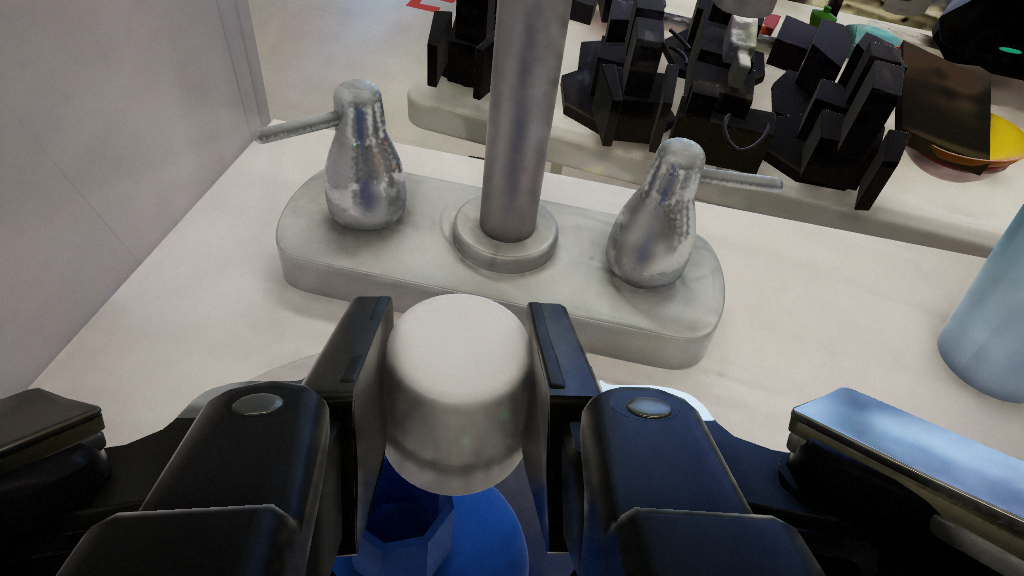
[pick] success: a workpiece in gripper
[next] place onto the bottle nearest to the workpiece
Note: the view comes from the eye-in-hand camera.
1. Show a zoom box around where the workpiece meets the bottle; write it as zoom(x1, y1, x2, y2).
zoom(290, 206, 660, 576)
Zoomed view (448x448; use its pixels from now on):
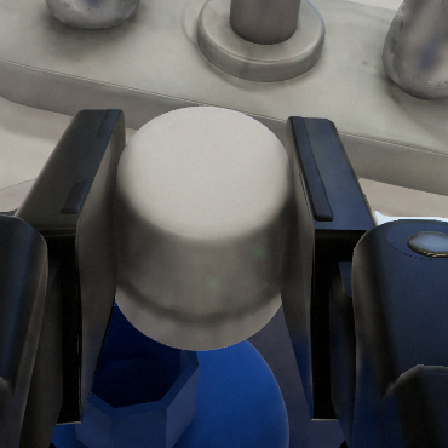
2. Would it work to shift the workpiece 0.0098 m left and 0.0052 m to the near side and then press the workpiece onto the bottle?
Yes. It's already straight, so go ahead.
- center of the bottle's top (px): x=131, y=351
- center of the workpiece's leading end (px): x=200, y=267
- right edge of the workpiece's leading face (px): x=288, y=265
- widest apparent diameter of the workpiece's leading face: 179 px
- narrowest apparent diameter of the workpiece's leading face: 156 px
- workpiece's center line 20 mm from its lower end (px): x=205, y=181
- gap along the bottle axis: 0.0142 m
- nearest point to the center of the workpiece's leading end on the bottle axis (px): x=128, y=302
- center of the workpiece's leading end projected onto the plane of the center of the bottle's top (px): x=197, y=317
